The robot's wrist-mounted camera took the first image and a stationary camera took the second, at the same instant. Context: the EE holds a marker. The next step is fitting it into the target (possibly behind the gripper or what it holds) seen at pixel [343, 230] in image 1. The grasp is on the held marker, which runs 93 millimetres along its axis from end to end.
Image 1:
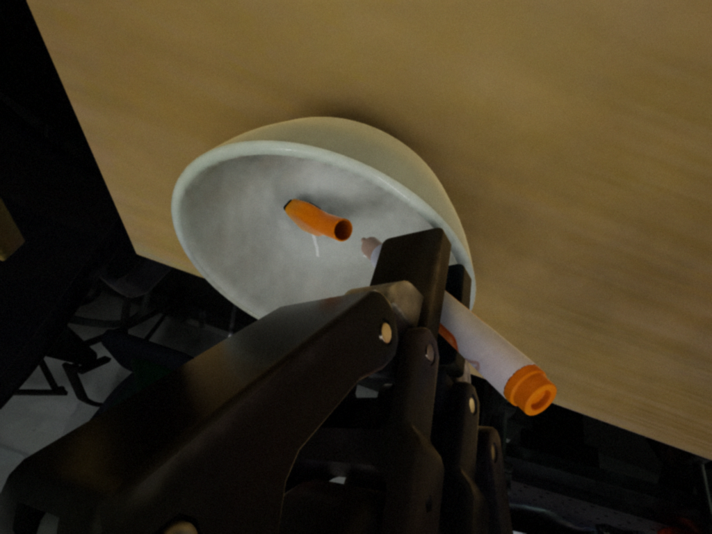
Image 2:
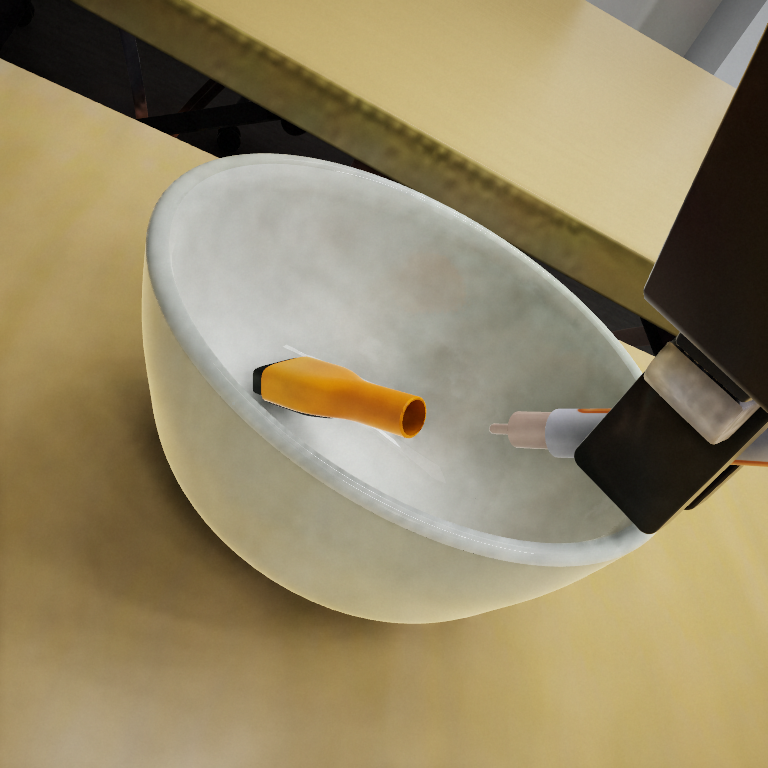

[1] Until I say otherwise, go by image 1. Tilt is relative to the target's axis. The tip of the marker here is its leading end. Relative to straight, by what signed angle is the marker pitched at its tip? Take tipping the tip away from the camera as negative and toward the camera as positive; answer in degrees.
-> -5°
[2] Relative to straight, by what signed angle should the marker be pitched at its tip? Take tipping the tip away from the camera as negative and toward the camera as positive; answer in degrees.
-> +5°
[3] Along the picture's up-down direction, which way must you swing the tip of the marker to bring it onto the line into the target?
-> Downward
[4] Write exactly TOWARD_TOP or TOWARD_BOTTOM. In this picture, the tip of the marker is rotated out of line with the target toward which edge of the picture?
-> TOWARD_TOP
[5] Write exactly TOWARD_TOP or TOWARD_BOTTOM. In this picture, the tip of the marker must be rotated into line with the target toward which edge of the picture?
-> TOWARD_BOTTOM
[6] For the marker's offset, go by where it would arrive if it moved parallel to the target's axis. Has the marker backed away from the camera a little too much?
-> No
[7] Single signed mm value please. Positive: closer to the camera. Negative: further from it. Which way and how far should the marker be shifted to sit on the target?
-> -3
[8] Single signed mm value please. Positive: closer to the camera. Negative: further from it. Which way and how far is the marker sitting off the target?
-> 3
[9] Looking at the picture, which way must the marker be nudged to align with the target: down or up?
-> Up
